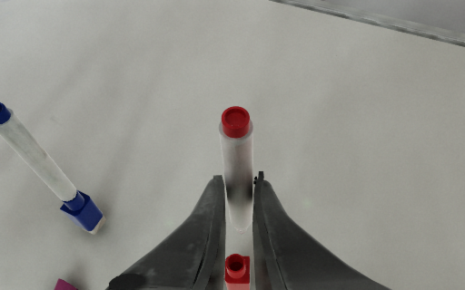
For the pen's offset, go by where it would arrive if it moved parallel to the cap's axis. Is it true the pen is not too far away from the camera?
No

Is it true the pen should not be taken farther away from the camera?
Yes

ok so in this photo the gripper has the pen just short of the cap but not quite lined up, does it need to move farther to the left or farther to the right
farther to the left

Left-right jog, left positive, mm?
4.4 mm

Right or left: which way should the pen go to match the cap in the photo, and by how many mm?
Left, 4.4 mm
